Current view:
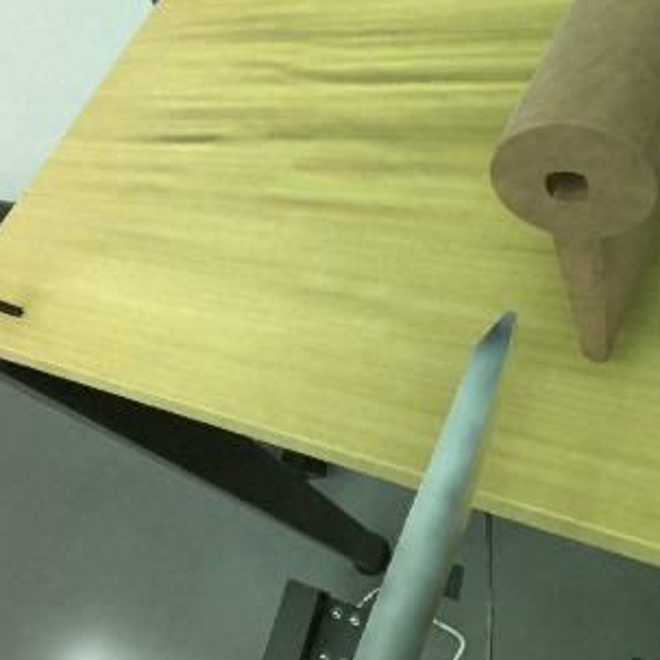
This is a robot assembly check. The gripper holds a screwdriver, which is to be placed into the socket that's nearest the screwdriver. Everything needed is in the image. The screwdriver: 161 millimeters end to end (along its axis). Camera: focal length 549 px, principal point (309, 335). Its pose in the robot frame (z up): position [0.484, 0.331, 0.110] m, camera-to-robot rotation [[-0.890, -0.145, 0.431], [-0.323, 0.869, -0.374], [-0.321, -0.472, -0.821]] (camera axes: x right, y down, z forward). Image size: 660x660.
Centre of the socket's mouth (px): (566, 187)
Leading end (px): (512, 314)
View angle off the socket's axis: 50°
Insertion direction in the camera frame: [0.48, -0.83, 0.29]
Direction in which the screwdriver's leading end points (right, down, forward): [0.43, -0.83, 0.35]
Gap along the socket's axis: 20.7 mm
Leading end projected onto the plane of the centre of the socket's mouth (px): (570, 186)
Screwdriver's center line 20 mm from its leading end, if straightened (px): (444, 461)

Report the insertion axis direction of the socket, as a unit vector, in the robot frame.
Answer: [-0.18, -0.98, 0.00]

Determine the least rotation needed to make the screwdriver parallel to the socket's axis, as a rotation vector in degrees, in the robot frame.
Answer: [-2, 0, -4]

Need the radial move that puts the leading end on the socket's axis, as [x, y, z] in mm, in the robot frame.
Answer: [0.4, -0.1, -0.2]

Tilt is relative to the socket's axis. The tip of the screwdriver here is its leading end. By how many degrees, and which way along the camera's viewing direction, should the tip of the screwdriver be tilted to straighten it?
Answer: 3° toward the camera

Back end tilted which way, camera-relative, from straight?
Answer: Toward the camera.

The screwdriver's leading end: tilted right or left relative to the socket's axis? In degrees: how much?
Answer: 4° left

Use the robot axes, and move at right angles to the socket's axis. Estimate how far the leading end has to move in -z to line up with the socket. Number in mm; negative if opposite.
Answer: 0.2
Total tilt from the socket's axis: 5°
